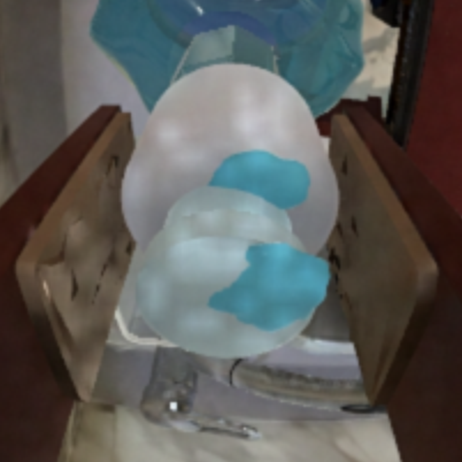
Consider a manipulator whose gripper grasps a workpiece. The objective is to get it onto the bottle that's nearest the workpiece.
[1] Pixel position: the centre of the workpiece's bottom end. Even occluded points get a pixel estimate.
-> [231, 146]
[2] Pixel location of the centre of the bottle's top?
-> [223, 113]
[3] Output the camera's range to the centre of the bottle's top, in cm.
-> 8.8 cm
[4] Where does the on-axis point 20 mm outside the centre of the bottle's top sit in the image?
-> [214, 172]
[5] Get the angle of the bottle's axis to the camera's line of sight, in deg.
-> 29°
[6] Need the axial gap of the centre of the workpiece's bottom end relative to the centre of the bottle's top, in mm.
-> 12 mm
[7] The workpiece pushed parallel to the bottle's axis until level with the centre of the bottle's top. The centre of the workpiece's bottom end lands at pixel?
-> [234, 115]
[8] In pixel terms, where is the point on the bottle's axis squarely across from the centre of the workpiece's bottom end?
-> [218, 145]
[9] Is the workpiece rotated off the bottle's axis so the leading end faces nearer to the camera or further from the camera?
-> further
